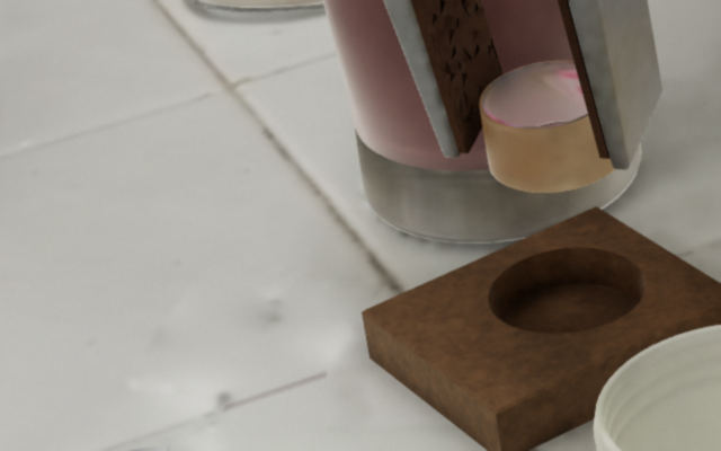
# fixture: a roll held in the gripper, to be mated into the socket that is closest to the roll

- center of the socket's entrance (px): (567, 289)
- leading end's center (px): (558, 154)
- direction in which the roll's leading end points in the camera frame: [0.18, 0.83, 0.53]
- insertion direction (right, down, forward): [0.15, 0.86, 0.49]
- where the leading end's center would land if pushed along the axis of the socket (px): (575, 279)
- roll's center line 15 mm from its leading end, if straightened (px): (551, 96)

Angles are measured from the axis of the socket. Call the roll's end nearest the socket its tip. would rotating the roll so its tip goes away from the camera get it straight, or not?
no

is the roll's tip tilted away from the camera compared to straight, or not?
yes

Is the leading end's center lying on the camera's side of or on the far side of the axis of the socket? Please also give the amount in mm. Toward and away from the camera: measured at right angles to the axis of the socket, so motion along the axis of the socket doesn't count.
far side, 4 mm

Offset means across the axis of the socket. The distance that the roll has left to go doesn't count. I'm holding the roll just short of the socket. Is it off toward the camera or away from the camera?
It's off away from the camera.
